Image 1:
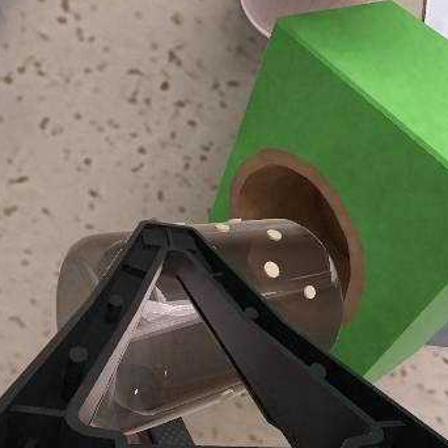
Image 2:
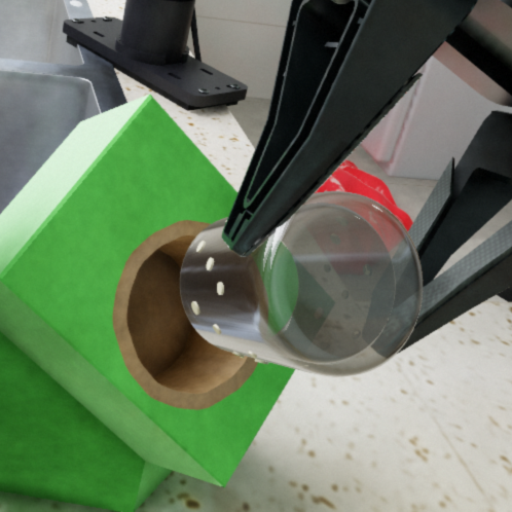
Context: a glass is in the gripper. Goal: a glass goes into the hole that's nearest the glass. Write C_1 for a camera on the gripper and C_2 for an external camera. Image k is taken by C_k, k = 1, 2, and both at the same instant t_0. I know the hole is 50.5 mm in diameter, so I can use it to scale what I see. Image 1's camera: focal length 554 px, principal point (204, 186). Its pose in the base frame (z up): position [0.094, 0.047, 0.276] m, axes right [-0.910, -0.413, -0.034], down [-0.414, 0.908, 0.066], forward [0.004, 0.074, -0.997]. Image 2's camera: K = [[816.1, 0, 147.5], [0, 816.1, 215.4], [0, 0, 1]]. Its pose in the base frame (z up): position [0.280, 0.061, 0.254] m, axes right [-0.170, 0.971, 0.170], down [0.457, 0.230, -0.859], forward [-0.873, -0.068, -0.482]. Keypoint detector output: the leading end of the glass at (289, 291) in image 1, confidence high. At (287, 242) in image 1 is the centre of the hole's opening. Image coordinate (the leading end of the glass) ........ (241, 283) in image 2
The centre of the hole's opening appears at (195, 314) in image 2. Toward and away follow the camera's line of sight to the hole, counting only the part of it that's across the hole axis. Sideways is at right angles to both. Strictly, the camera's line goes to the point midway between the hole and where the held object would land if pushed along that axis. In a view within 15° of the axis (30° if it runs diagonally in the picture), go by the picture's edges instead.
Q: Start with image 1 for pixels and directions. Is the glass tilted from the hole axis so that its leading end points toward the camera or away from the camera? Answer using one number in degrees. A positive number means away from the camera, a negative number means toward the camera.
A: 5

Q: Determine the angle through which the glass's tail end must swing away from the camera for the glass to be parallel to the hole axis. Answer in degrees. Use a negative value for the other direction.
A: 5

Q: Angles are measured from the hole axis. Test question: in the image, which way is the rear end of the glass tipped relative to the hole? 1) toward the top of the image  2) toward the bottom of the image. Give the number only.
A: 1

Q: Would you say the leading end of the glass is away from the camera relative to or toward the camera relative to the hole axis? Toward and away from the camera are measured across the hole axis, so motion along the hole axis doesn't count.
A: Toward

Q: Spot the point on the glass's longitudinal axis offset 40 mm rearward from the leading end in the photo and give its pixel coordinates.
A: (171, 317)

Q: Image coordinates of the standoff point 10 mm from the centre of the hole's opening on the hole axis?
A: (263, 252)

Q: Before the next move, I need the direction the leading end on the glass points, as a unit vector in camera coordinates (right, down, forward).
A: [0.83, -0.06, 0.55]

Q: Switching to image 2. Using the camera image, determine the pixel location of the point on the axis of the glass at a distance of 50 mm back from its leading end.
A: (323, 283)

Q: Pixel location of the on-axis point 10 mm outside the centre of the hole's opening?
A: (213, 314)

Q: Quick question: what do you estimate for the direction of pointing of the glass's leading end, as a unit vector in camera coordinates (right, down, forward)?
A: [-0.32, 0.08, 0.94]

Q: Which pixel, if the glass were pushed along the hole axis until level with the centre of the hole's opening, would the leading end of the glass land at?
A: (221, 284)

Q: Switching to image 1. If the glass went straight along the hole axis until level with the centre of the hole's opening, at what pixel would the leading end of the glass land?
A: (314, 278)
